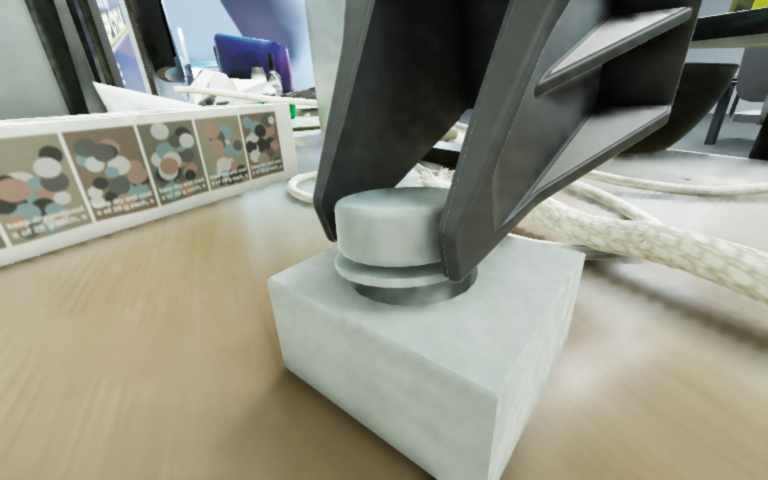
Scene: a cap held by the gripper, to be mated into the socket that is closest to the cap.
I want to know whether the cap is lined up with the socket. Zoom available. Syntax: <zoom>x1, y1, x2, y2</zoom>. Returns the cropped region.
<zoom>280, 150, 550, 420</zoom>
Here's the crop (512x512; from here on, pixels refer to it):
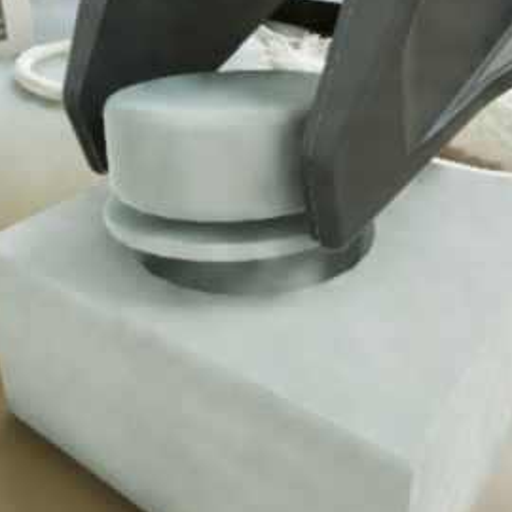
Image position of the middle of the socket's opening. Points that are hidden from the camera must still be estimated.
(250, 222)
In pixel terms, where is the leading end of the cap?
(235, 206)
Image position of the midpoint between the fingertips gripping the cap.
(193, 169)
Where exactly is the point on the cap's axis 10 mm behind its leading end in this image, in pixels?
(232, 123)
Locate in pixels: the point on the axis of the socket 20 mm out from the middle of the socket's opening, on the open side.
(248, 68)
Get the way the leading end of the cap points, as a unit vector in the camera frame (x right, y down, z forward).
[0.05, 0.96, 0.29]
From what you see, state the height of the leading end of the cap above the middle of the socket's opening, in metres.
0.0046 m
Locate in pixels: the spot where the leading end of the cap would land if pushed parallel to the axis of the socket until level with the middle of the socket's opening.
(236, 241)
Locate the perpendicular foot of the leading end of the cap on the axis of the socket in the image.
(249, 189)
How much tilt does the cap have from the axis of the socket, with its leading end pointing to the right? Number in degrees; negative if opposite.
1
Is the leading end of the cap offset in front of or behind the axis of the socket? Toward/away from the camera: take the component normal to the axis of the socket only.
In front
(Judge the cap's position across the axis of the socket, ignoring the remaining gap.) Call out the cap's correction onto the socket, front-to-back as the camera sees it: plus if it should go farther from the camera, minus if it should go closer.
+4.5 mm
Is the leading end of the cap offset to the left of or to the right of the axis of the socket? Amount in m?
Left, 0.0017 m
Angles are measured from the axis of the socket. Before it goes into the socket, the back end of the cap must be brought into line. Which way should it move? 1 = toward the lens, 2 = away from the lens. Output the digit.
1
